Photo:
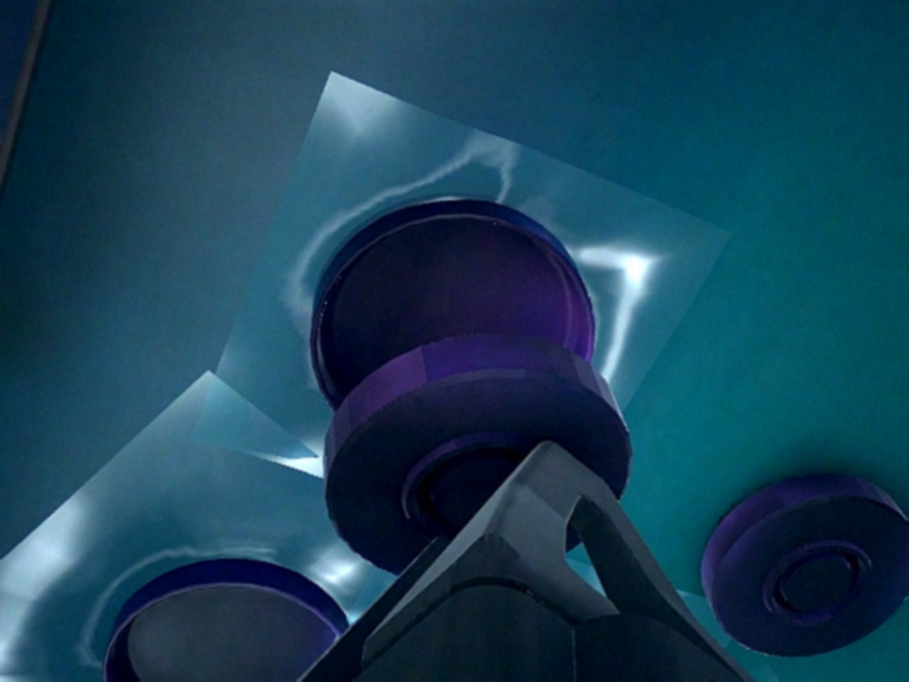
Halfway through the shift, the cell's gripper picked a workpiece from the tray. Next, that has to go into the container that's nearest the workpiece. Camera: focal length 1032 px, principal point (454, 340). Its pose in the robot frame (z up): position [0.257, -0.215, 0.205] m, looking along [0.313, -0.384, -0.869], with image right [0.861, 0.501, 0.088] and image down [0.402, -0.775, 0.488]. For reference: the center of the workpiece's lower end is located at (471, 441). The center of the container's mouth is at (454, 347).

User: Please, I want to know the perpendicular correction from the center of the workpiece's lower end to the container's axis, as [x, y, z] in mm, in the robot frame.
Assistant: [0.0, -0.1, 0.0]

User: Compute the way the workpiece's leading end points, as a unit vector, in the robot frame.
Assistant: [-0.14, 0.13, -0.98]

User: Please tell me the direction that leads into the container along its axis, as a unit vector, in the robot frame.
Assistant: [0.00, 0.00, -1.00]

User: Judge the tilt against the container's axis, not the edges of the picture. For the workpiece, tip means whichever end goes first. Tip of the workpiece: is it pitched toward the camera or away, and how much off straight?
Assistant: Toward, 11°

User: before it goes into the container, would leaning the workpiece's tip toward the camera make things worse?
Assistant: yes

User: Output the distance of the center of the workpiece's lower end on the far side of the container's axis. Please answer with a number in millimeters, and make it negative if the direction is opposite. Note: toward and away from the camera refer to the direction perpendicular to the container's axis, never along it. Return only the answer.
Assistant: -0.1

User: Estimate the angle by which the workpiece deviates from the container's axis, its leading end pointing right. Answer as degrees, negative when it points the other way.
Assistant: -2

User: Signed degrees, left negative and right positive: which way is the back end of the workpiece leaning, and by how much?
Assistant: +2°
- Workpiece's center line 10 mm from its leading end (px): (480, 481)
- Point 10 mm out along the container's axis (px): (458, 370)
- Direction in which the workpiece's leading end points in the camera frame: [-0.15, -0.64, 0.76]
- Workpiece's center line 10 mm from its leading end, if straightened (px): (477, 474)
